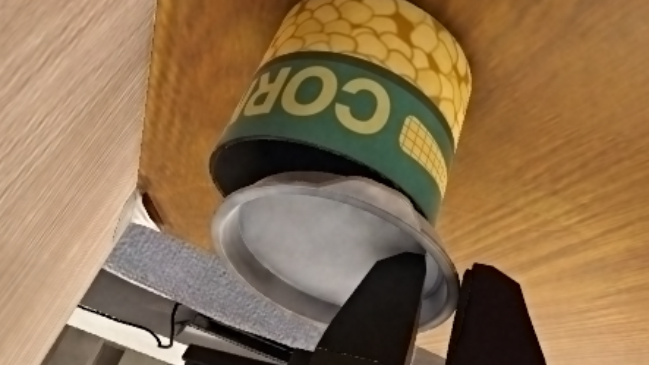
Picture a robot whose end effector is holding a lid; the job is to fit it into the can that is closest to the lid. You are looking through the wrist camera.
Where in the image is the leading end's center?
(339, 248)
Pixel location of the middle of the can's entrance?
(318, 210)
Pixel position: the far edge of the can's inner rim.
(307, 248)
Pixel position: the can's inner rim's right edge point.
(422, 249)
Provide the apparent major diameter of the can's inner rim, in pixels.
227 px
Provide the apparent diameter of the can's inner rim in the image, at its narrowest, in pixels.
98 px
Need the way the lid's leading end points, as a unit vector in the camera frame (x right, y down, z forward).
[0.26, -0.74, 0.62]
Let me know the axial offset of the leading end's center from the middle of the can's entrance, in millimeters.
8.6 mm
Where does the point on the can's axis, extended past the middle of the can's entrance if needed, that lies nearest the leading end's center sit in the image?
(308, 237)
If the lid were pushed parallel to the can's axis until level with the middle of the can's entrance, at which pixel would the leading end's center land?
(349, 221)
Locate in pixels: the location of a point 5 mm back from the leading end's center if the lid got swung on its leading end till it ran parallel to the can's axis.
(333, 264)
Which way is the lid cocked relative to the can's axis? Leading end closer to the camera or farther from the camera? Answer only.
farther
